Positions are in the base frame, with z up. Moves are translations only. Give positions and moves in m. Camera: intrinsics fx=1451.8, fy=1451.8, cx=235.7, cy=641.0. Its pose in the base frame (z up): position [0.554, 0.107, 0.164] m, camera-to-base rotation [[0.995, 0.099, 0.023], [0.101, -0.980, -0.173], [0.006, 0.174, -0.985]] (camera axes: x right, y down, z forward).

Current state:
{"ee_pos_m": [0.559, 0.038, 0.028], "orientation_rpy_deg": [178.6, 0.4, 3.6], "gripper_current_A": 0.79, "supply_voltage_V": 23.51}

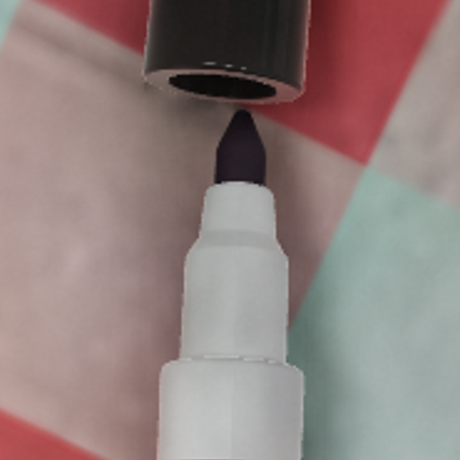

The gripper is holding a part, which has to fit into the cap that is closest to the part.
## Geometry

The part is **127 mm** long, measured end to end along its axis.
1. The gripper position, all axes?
[0.559, 0.038, 0.028]
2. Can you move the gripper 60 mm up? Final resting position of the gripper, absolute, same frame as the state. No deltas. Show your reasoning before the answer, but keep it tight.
Now at [0.559, 0.038, 0.028]
Move by [0.000, 0.000, 0.060]
x: 0.559 + 0.000 = 0.559
y: 0.038 + 0.000 = 0.038
z: 0.028 + 0.060 = 0.088
Answer: [0.559, 0.038, 0.088]
